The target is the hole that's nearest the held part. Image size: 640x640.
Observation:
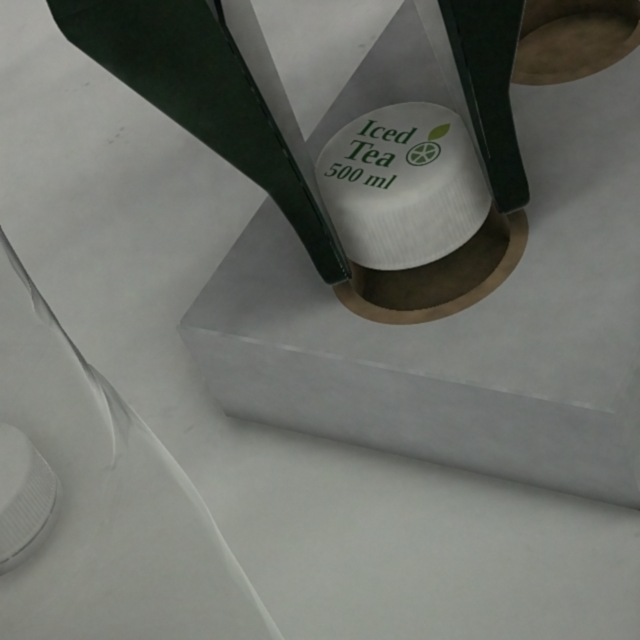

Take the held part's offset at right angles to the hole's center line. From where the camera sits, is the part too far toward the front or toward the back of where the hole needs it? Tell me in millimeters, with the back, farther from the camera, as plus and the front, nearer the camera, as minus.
+7.9 mm
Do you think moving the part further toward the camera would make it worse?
No
